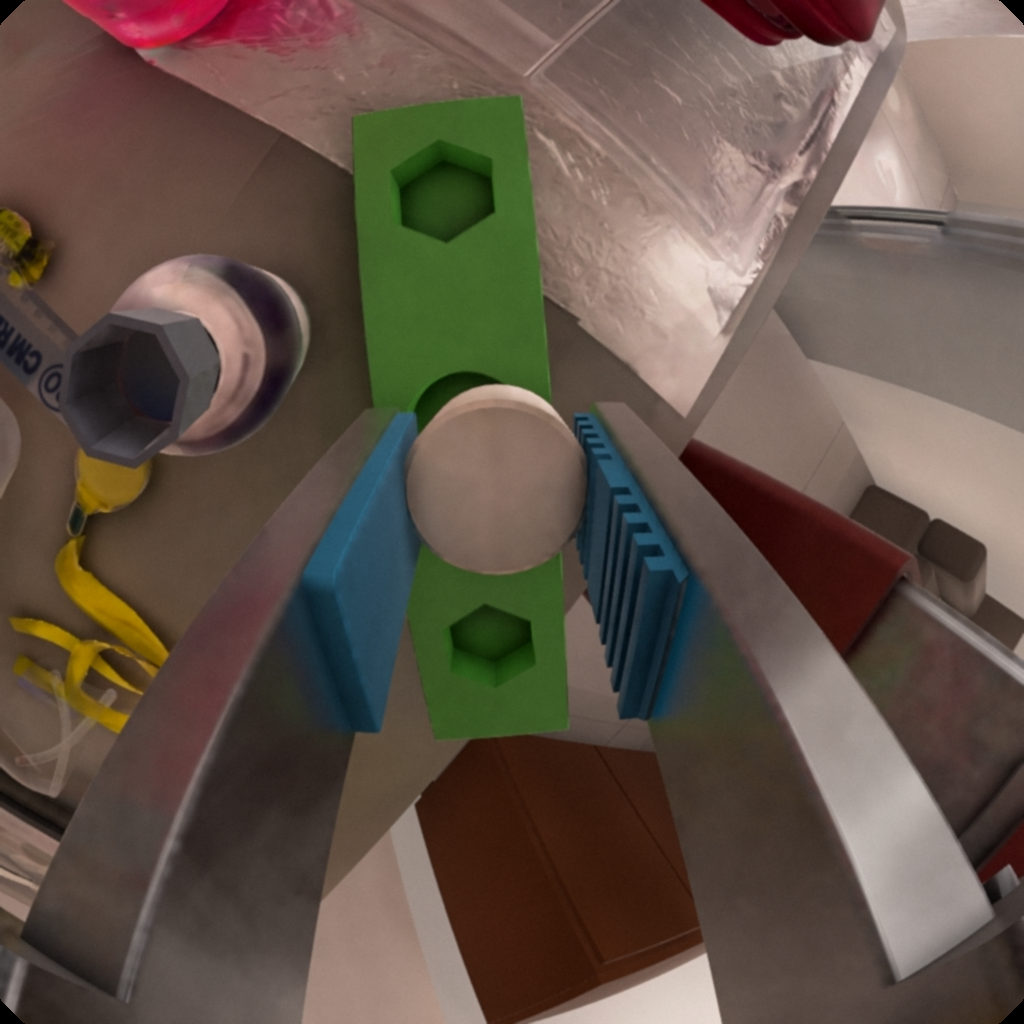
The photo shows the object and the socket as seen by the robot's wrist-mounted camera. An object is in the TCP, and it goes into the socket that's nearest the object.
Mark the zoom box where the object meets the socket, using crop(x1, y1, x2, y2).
crop(340, 290, 640, 590)
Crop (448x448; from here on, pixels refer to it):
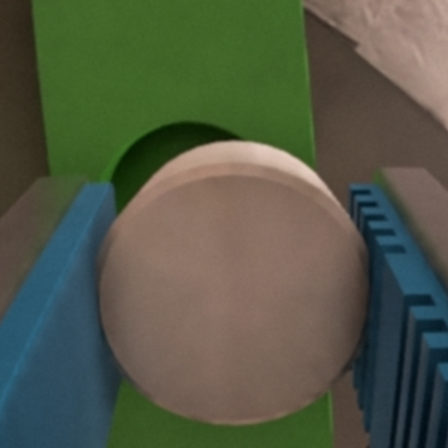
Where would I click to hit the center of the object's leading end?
x=235, y=247
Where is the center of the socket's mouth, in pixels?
x=186, y=210
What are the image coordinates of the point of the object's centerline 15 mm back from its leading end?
x=233, y=280
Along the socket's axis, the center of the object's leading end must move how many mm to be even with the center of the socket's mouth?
Unclear from nearly end-on: roughly 29 to 42 mm. A side view would help.
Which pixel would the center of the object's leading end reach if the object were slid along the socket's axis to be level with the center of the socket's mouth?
x=232, y=213
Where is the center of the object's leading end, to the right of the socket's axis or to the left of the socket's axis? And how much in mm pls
7.7 mm right
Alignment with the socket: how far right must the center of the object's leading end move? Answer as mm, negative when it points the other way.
-7.7
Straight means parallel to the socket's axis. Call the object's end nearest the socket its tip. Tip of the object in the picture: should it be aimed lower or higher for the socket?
lower
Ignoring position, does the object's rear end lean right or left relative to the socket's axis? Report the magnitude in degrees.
1 degree left
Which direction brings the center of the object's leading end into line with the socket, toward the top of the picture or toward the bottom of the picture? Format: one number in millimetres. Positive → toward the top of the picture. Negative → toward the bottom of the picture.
+0.5
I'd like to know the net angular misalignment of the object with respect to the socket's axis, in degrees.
3
